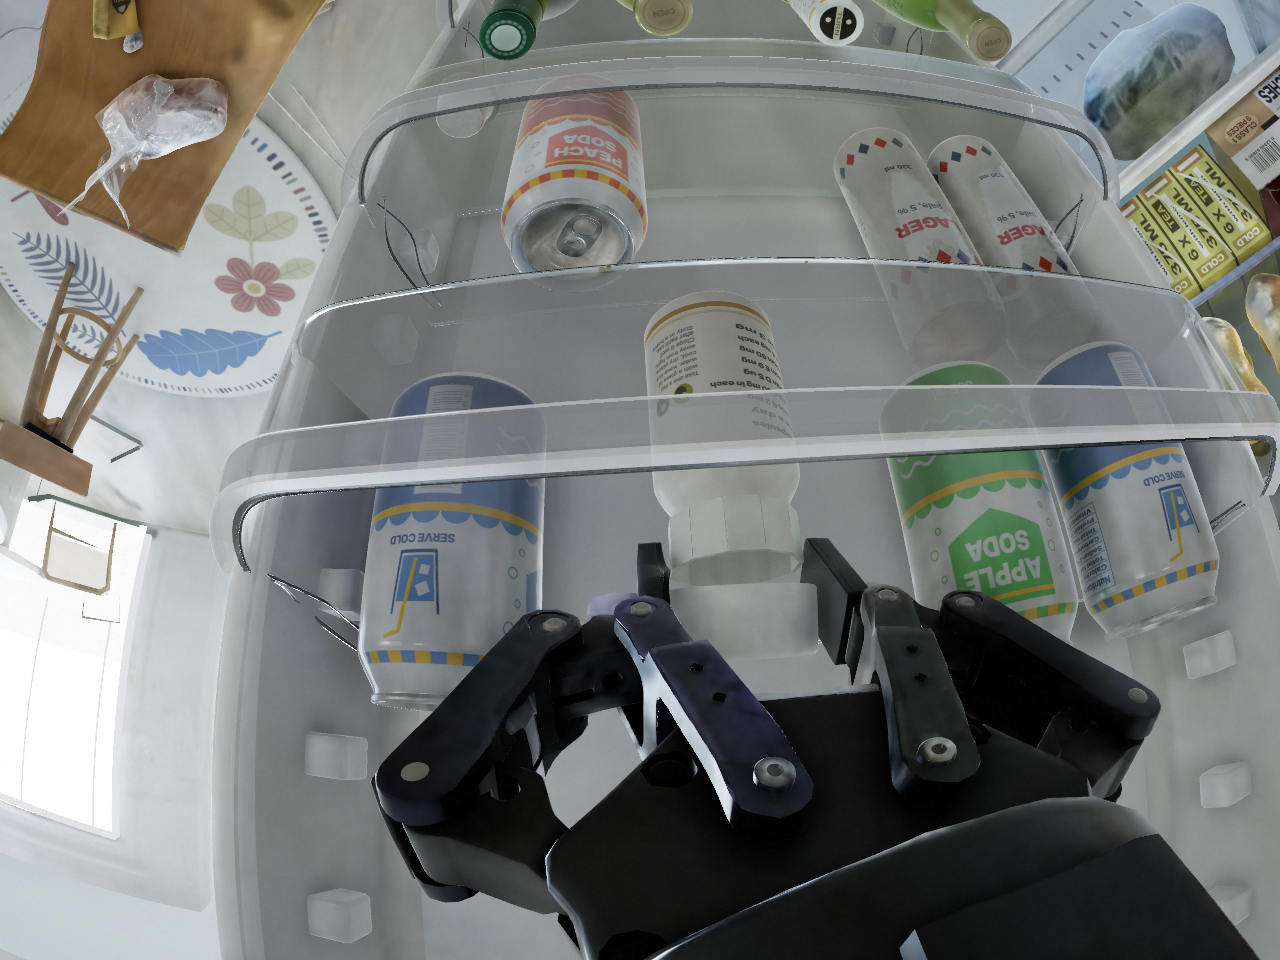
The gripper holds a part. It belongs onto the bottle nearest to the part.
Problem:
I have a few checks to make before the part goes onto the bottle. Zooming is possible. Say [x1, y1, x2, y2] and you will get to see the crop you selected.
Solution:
[580, 440, 860, 720]
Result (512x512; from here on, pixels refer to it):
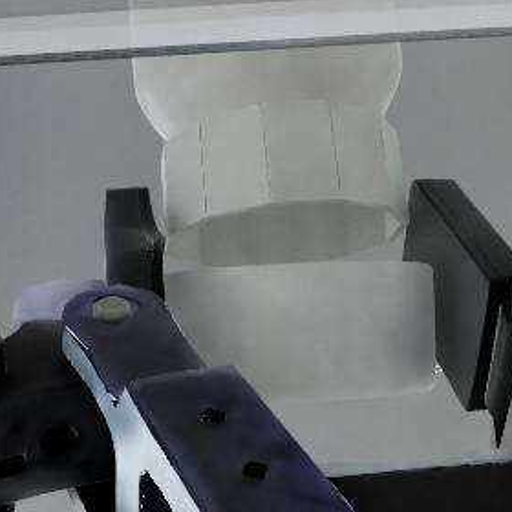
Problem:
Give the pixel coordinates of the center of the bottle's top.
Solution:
(287, 240)
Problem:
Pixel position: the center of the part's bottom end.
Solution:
(288, 275)
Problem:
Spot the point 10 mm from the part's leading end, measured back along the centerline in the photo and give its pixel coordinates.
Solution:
(290, 340)
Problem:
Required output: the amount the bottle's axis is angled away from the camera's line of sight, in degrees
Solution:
74
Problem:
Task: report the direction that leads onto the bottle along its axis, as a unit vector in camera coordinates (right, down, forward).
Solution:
[-0.04, -0.90, 0.42]
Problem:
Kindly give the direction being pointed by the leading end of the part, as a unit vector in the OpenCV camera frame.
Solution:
[-0.01, -0.96, 0.27]
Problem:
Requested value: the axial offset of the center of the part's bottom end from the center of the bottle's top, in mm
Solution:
5.7
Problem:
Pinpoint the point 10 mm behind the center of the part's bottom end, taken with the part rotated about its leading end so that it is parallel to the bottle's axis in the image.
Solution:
(293, 339)
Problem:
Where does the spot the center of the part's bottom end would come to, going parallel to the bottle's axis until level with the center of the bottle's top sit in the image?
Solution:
(284, 239)
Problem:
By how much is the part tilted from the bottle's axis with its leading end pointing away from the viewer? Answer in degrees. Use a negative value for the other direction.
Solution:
-9
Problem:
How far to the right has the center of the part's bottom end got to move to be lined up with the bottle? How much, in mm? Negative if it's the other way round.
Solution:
0.4
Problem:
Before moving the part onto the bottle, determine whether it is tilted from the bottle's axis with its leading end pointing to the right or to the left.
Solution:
Right
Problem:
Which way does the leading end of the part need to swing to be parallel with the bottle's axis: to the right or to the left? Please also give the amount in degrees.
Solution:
3° left
